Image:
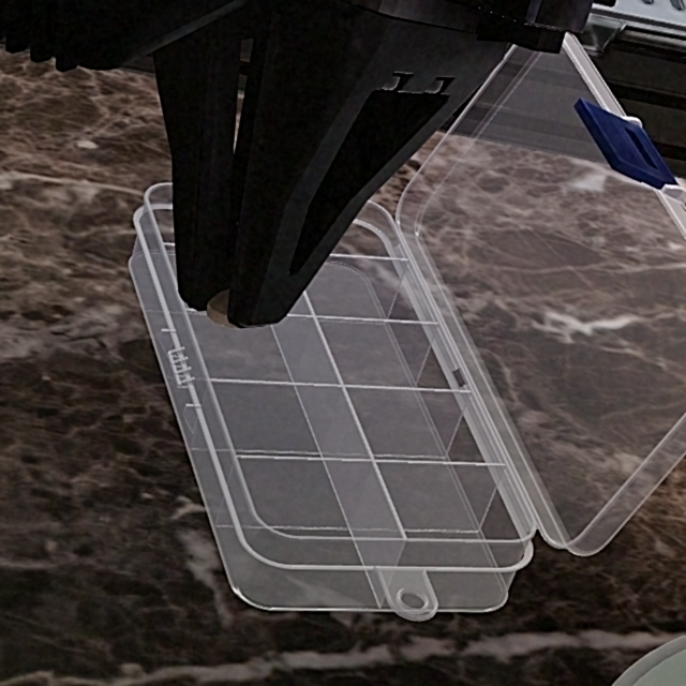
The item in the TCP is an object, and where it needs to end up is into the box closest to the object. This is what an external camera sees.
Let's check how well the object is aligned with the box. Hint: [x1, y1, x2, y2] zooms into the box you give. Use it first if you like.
[100, 140, 470, 510]
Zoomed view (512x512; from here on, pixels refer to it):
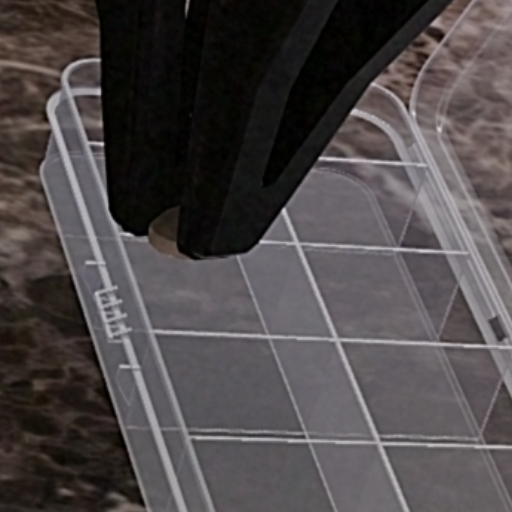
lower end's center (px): [184, 248]
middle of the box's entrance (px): [226, 286]
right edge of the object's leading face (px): [221, 254]
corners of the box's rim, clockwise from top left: [119, 235], [295, 245], [334, 338], [152, 330]
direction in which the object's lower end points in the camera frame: [-0.13, 0.85, 0.51]
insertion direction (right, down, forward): [-0.26, 0.79, 0.56]
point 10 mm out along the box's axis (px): [241, 236]
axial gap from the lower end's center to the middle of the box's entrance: 4.8 mm
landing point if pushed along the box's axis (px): [177, 272]
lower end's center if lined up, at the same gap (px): [233, 262]
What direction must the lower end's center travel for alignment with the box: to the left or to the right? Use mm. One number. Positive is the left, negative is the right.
-8.1
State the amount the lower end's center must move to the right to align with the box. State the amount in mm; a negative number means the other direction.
8.1
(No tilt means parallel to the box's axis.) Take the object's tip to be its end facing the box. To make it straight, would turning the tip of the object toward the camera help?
No
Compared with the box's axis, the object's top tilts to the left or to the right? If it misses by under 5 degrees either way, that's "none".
left
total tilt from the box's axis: 8.7 degrees
